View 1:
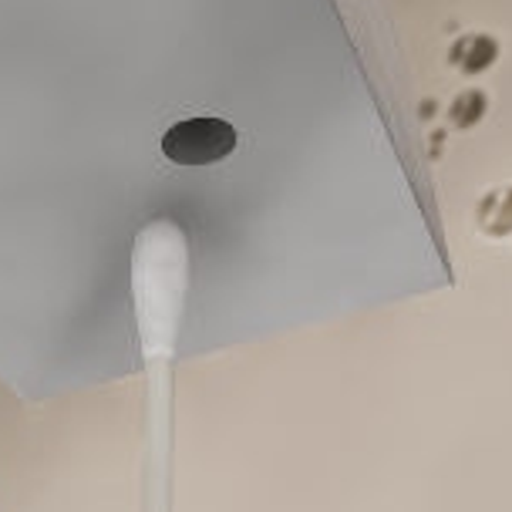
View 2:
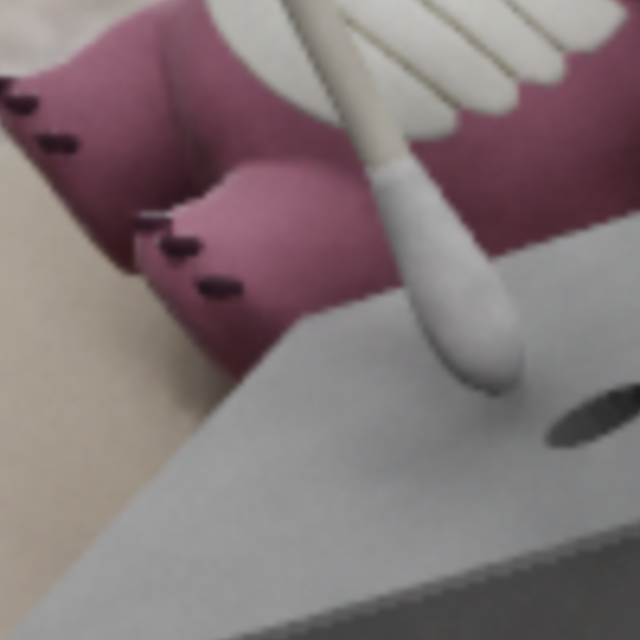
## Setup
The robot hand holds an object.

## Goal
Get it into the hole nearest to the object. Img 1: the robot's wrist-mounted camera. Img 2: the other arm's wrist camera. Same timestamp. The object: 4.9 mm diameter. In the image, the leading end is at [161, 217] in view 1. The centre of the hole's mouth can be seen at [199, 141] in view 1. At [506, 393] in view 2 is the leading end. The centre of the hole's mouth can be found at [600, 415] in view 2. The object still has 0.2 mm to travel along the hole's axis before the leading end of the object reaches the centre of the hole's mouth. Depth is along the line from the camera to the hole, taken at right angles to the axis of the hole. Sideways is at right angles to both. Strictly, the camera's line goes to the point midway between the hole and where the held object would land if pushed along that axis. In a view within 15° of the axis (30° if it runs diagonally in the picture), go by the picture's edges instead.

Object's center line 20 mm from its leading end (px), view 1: [158, 427]
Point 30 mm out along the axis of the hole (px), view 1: [244, 478]
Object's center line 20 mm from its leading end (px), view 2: [335, 56]
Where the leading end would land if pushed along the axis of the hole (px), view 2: [508, 396]
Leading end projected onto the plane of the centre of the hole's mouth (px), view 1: [160, 214]
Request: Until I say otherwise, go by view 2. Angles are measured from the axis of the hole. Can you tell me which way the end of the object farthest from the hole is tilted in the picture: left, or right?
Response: Right
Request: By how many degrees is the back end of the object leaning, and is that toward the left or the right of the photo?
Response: 3°, toward the right.
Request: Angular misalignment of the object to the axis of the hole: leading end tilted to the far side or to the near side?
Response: Near side
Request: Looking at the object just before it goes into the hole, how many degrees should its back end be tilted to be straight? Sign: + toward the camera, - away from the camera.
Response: +6°
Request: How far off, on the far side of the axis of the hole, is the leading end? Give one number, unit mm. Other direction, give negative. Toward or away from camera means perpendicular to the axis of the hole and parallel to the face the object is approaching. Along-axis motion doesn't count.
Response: 9.6
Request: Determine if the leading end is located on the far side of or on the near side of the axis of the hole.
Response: Far side
